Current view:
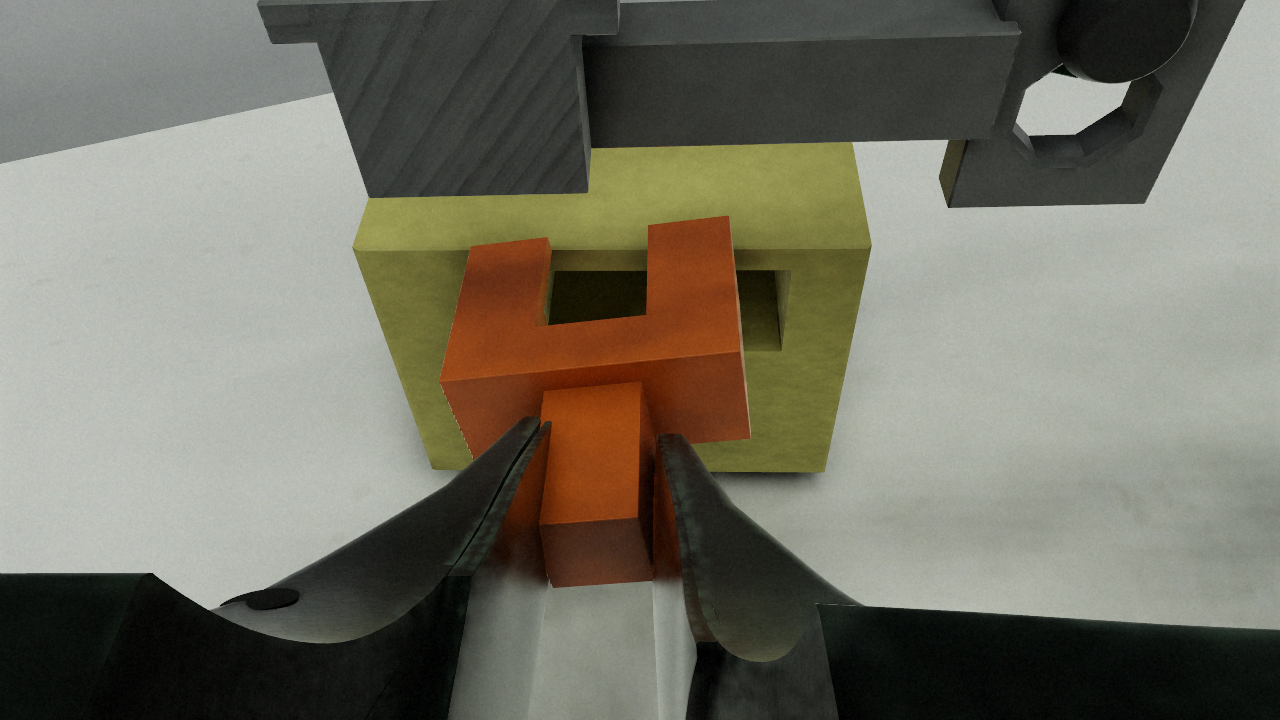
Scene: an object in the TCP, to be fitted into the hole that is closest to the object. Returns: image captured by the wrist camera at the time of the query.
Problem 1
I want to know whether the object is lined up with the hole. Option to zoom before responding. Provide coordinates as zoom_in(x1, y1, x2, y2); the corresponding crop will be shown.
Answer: zoom_in(230, 20, 850, 640)
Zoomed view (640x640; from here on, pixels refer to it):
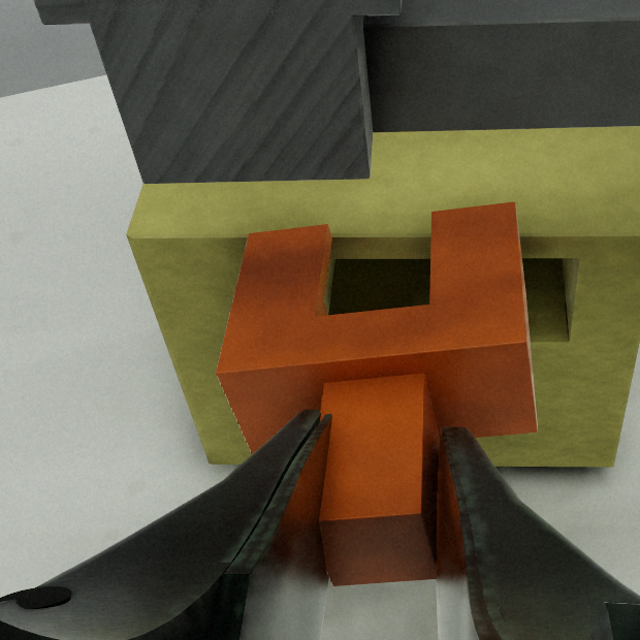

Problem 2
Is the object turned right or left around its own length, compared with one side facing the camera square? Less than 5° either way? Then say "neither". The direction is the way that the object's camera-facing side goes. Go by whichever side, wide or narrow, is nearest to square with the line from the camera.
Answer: left

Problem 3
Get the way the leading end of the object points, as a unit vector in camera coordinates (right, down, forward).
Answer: [0.02, -0.70, 0.71]

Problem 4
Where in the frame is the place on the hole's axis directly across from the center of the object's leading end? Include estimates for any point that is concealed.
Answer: [445, 324]

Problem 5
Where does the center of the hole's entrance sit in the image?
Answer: [445, 302]

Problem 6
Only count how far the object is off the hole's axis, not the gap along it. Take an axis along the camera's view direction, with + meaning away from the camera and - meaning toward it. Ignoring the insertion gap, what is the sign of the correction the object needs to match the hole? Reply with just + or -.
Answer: +

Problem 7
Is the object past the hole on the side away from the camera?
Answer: No

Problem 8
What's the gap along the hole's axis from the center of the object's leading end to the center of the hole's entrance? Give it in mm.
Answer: 6.0 mm

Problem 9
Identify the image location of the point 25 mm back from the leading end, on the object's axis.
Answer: [383, 359]

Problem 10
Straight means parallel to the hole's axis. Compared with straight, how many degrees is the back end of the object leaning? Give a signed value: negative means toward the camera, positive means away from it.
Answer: -5°

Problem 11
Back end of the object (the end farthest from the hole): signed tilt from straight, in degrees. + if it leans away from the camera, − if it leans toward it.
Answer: -5°

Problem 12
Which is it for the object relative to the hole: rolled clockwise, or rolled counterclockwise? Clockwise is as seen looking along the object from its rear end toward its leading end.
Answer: counterclockwise

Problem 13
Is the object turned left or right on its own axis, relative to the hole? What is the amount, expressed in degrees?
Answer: 7° left

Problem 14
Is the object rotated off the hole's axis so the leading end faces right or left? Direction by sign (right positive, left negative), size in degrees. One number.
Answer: -1

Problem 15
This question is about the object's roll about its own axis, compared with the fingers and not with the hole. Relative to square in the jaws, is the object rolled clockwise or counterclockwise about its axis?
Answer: counterclockwise

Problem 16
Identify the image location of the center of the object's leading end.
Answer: [390, 262]

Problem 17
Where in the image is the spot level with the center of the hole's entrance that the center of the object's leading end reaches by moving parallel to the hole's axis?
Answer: [391, 240]

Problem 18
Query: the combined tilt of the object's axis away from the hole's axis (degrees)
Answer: 5
